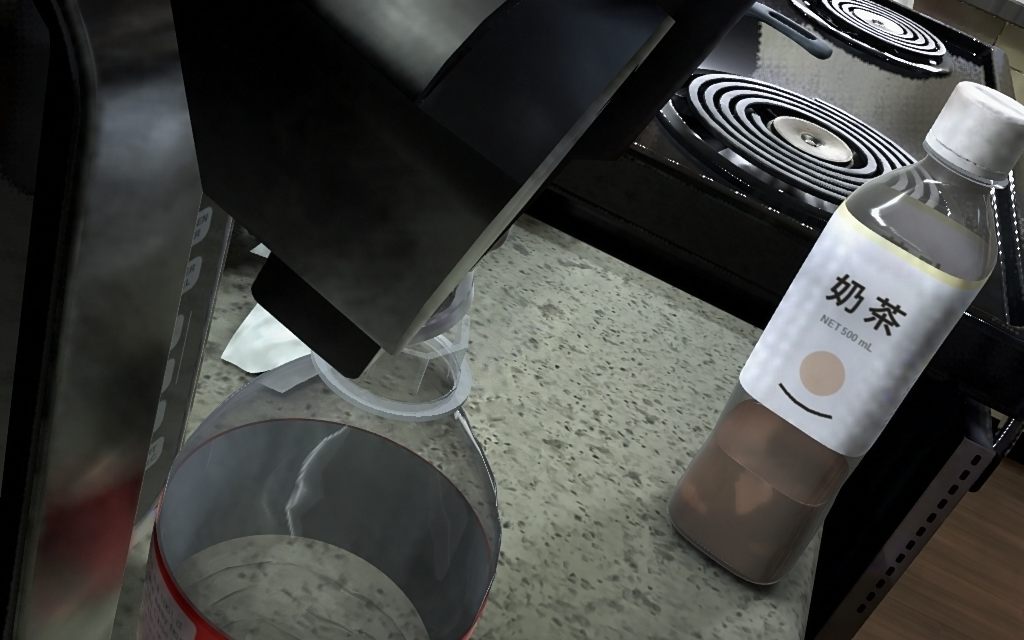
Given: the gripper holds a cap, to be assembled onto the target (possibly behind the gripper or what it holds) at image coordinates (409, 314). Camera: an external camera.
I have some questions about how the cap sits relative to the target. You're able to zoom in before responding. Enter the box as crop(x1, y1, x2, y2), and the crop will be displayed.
crop(230, 140, 540, 450)
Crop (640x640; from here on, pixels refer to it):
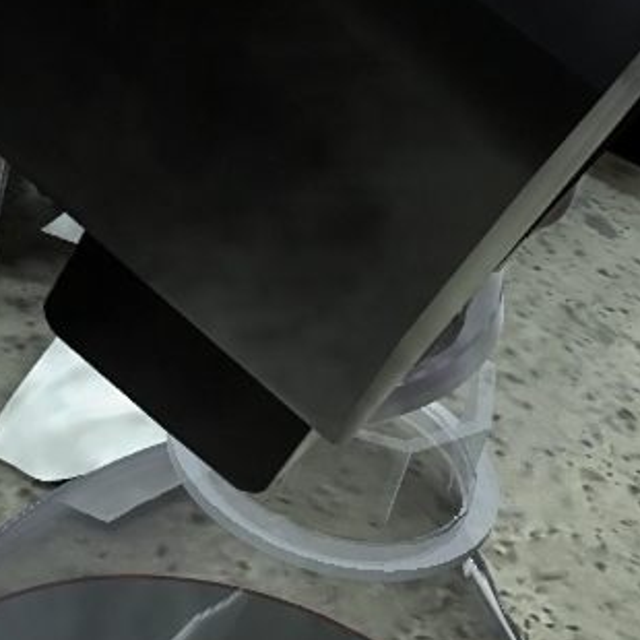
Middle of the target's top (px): (371, 361)
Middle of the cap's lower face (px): (327, 312)
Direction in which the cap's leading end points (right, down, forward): [-0.03, 0.73, 0.68]
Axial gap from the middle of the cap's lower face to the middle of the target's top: 6 mm
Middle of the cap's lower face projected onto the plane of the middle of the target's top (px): (308, 370)

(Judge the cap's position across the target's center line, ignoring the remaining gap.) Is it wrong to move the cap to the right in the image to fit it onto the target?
No

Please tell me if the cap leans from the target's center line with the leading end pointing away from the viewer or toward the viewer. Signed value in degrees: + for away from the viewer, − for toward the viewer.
+11

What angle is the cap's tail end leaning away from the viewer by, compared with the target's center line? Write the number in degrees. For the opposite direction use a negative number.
-11

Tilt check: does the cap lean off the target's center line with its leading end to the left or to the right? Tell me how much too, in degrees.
Right, 16°

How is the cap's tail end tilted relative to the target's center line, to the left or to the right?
Left

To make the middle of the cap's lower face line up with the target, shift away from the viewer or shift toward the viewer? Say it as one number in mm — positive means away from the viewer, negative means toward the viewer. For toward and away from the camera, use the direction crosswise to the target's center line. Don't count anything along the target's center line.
+4
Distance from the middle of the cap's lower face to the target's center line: 6 mm
